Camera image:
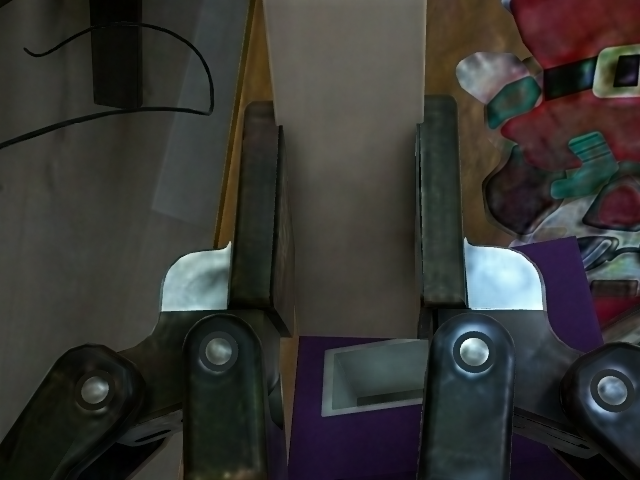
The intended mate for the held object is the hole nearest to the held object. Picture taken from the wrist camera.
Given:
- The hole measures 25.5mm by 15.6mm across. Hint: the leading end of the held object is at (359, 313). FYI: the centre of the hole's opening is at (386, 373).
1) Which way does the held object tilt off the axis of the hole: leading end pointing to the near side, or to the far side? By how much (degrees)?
3° to the near side
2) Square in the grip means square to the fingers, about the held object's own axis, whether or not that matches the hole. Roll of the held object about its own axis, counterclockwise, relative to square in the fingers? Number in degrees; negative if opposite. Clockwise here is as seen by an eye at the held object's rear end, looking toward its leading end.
-2
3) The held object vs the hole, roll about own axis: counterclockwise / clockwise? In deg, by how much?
1° clockwise
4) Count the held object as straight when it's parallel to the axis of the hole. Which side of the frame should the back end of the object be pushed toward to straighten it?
Left
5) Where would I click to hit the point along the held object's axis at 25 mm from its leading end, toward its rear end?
(355, 216)
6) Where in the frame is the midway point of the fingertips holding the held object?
(351, 122)
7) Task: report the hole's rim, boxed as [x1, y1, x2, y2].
[331, 337, 443, 410]
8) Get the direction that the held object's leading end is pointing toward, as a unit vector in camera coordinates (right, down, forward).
[0.06, 0.80, 0.60]
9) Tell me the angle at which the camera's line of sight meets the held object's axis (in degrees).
48
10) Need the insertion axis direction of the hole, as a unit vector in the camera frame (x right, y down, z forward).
[0.31, 0.68, 0.66]
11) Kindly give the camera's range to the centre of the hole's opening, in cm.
17.8 cm
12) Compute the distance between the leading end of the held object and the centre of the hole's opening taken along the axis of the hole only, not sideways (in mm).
21.4
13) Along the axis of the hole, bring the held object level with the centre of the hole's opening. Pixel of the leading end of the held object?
(385, 371)
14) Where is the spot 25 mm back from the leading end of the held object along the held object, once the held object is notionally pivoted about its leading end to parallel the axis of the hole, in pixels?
(322, 231)
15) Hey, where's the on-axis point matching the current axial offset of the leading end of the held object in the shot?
(359, 315)
